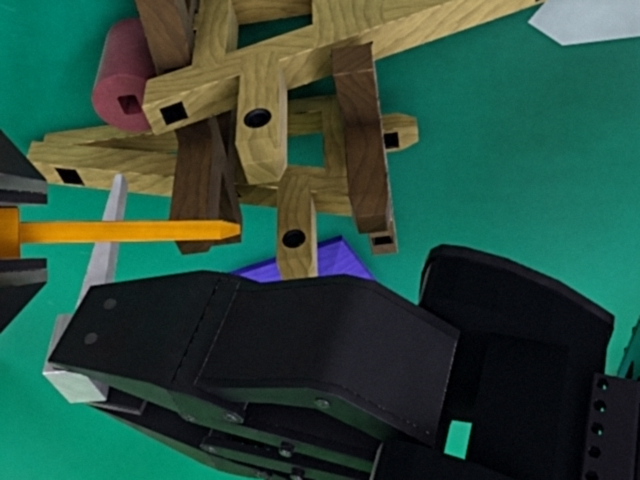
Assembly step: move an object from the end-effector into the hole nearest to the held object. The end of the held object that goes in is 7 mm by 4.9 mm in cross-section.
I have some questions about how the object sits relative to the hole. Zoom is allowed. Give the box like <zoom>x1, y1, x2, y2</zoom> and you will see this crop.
<zoom>20, 60, 210, 250</zoom>
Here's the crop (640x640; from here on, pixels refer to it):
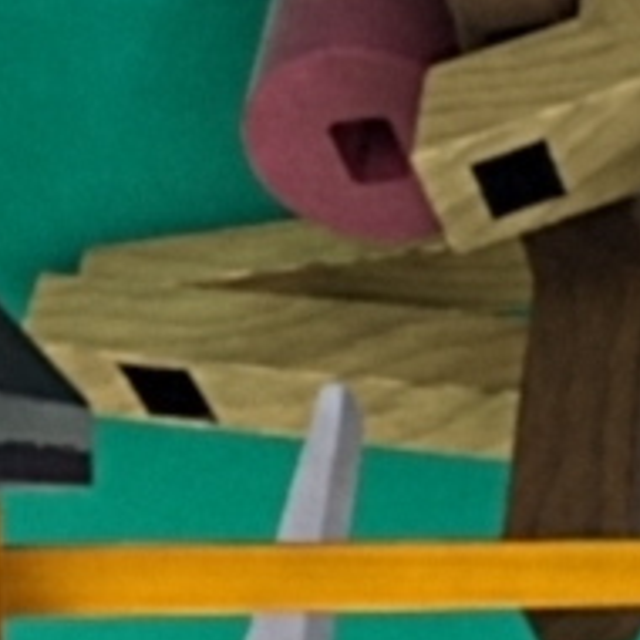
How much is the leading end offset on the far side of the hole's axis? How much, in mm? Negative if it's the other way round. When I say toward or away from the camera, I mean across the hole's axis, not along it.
5.5
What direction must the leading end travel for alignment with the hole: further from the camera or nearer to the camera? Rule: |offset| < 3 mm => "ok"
Nearer
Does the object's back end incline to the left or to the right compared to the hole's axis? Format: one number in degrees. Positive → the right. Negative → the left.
-1
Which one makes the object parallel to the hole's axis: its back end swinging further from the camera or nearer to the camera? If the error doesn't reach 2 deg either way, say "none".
none
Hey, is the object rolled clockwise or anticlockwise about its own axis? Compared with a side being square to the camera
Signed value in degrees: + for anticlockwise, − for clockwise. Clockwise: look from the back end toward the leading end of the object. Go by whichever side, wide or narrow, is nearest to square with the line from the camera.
29
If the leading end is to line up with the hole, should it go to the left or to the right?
Left
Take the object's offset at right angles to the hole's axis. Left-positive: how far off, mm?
-2.5 mm
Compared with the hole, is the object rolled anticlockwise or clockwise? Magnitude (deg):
0 deg
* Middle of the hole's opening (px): (370, 151)
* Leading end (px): (344, 401)
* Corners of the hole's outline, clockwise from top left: (323, 123), (387, 114), (416, 178), (353, 186)
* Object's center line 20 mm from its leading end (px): (313, 540)
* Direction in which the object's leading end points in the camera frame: [0.01, -0.79, 0.62]
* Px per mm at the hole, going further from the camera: 6.3
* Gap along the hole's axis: 34.6 mm
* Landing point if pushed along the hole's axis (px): (385, 189)
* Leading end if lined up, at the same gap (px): (327, 363)
